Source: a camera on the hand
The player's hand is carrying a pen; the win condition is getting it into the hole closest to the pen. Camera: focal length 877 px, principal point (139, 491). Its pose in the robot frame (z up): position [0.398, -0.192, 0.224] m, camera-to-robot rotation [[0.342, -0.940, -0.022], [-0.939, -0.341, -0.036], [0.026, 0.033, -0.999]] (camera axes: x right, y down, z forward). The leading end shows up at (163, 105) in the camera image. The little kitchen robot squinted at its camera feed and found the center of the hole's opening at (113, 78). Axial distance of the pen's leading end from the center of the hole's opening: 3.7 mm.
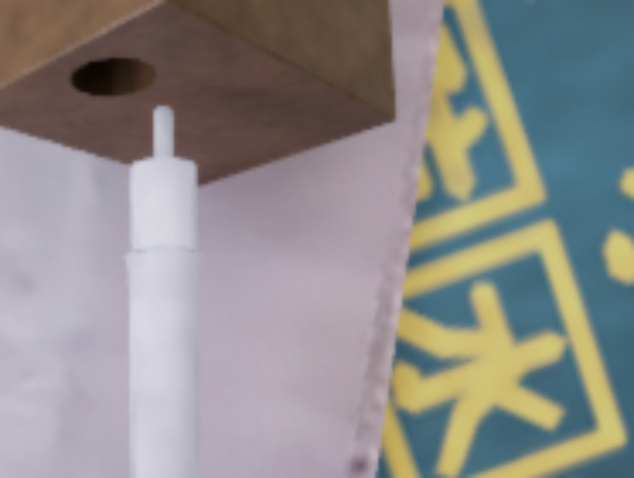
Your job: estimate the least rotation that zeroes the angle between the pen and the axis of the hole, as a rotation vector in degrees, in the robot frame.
[-2, 4, 3]

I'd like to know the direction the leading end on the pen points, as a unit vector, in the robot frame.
[0.93, 0.35, 0.08]

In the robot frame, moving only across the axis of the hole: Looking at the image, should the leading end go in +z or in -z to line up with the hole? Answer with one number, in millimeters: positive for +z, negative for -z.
1

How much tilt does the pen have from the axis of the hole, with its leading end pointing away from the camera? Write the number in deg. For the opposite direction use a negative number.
-5

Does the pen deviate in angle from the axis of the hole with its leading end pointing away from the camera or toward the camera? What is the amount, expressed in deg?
toward, 5 deg

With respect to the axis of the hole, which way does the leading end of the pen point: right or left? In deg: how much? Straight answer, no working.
right, 4 deg

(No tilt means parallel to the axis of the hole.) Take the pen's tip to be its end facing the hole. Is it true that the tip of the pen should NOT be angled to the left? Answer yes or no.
no

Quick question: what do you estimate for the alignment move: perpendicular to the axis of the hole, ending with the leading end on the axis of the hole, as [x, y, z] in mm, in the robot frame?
[-2.8, 6.3, 1.5]

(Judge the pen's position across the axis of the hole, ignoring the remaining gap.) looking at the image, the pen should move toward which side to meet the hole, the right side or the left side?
the left side

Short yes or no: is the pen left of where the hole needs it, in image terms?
No
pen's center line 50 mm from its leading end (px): (165, 451)
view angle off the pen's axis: 73 deg
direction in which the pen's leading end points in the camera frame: [-0.01, -0.99, -0.12]
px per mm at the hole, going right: 7.0
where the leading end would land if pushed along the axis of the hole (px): (161, 79)
